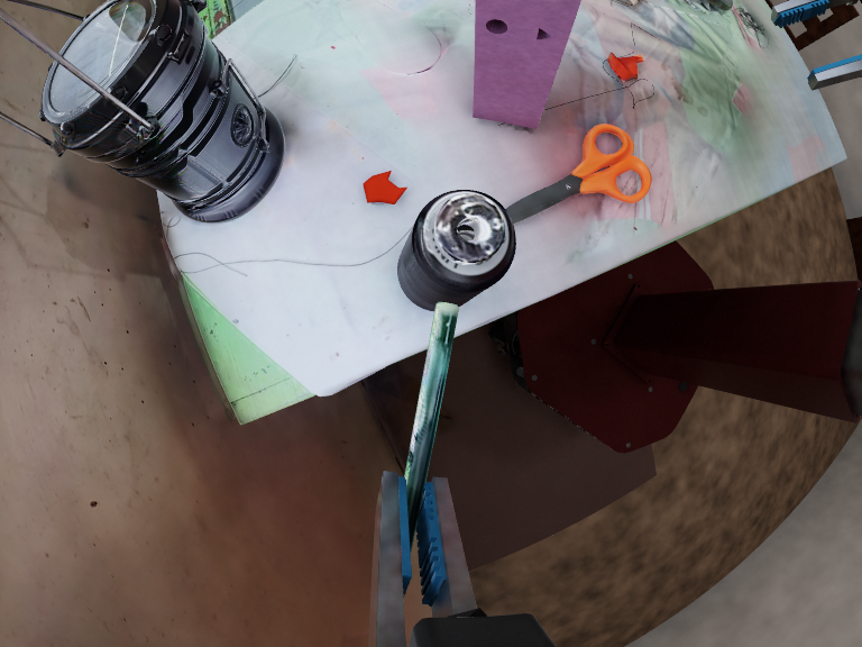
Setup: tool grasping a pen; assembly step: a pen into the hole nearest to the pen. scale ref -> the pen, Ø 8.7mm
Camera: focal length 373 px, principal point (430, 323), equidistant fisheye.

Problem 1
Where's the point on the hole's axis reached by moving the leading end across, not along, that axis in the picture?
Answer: (446, 303)

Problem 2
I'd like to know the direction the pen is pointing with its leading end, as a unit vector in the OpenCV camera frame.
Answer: [0.18, -0.98, -0.01]

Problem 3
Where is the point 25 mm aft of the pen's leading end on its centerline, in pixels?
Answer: (435, 370)

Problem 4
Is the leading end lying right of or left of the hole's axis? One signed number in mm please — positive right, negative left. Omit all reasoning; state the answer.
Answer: 0.7

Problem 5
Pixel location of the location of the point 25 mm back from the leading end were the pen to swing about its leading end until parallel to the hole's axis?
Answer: (435, 370)

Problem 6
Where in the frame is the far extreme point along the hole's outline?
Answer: (495, 33)

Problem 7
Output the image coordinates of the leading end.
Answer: (448, 303)

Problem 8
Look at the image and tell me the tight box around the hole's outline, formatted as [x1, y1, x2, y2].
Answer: [485, 19, 507, 34]

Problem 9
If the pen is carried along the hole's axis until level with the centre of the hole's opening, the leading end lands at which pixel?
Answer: (498, 23)

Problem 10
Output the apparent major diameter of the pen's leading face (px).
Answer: 24

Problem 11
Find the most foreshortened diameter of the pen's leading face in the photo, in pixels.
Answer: 1

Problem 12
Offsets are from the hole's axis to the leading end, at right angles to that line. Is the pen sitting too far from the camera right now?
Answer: No

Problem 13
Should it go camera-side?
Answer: No.

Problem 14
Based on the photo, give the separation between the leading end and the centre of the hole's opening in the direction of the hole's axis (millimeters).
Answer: 137.7

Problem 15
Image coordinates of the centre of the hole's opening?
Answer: (496, 26)

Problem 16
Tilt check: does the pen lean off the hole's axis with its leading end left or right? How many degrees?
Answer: 1° left
